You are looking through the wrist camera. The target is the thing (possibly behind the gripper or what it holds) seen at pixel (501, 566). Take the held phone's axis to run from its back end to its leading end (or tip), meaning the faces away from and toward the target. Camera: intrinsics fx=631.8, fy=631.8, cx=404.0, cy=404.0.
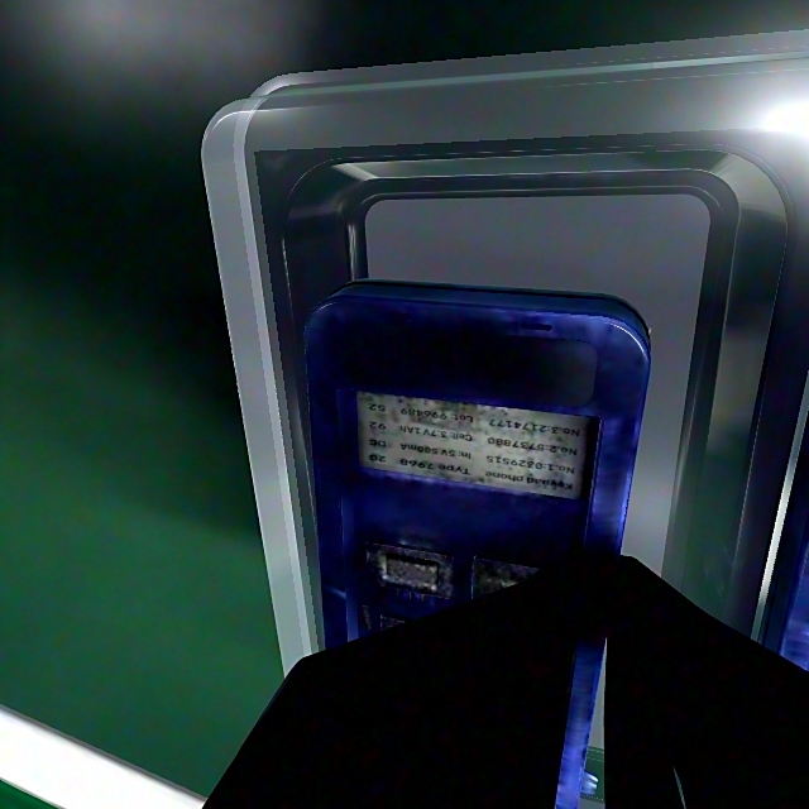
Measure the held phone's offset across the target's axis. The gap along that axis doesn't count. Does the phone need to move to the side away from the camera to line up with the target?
No
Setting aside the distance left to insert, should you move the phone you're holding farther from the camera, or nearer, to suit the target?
Nearer
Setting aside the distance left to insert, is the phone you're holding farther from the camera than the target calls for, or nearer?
Farther
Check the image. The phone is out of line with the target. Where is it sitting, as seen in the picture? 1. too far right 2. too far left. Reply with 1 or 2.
2
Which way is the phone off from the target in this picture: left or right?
left
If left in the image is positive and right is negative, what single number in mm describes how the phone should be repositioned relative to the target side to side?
-4.0 mm
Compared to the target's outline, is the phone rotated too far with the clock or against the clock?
with
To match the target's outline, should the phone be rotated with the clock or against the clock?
against
